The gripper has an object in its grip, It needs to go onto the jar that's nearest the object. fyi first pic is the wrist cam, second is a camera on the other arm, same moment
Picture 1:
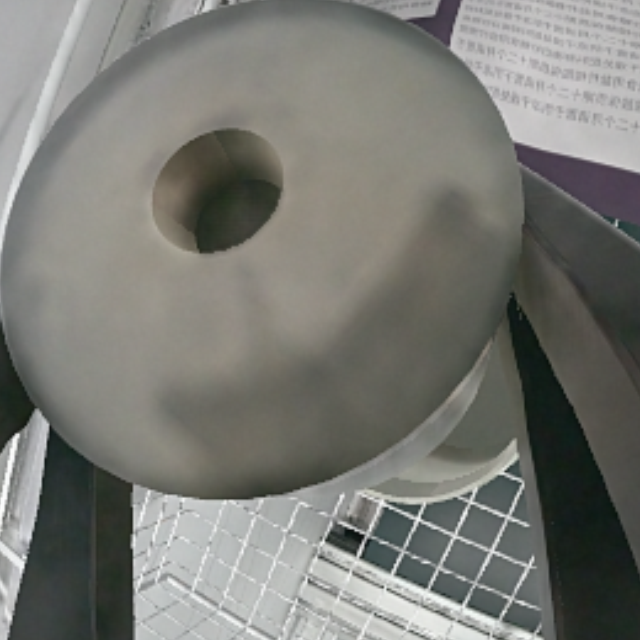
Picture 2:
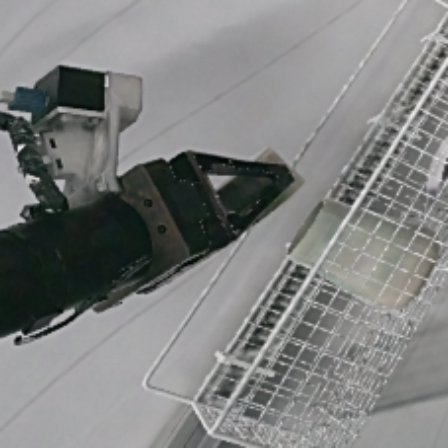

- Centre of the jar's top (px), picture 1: [408, 374]
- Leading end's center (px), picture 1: [310, 313]
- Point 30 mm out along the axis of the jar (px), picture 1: [351, 388]
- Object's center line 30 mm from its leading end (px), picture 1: [239, 219]
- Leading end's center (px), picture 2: [274, 204]
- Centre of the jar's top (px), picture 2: [305, 226]
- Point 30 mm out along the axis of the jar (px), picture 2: [263, 209]
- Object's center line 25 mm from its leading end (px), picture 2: [247, 180]
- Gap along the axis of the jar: 24.6 mm
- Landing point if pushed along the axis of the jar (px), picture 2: [308, 219]
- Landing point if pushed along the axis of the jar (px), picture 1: [365, 318]
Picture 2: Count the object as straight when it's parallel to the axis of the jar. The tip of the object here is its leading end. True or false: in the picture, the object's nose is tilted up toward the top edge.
False
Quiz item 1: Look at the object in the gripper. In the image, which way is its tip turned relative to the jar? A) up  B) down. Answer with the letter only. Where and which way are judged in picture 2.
B
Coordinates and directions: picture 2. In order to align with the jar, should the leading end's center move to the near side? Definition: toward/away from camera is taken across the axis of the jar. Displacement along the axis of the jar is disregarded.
Yes
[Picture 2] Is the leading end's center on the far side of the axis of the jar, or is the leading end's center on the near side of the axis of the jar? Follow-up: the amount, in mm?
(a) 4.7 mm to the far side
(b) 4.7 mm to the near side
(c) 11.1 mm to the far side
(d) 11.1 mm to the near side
c
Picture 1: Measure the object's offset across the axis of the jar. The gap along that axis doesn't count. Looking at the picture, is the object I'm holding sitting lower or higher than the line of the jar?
higher
